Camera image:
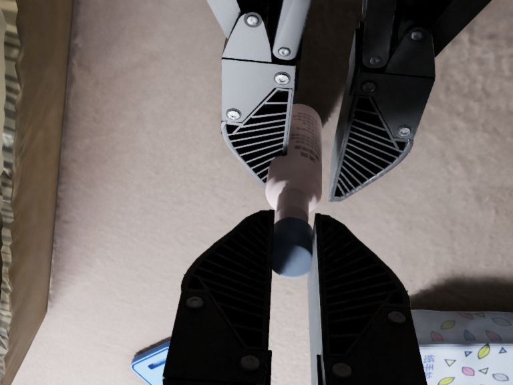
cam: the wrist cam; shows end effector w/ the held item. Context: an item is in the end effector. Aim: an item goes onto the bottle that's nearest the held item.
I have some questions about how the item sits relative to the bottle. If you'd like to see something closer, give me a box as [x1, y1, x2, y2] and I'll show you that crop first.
[230, 180, 330, 280]
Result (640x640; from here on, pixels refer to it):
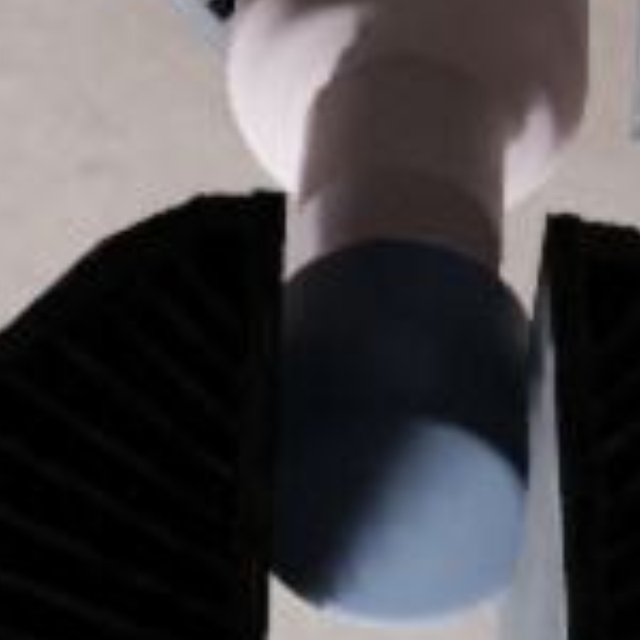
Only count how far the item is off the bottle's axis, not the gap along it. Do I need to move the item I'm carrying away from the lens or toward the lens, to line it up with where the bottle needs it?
I need to move it toward the lens.
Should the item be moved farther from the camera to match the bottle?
No
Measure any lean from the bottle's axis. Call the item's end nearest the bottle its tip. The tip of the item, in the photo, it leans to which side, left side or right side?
left
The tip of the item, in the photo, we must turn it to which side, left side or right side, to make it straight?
right
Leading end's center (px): (395, 344)
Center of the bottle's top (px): (395, 254)
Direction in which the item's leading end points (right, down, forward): [0.05, -0.54, 0.84]
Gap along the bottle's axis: 2.9 mm
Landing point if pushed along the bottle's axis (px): (397, 311)
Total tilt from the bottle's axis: 2°
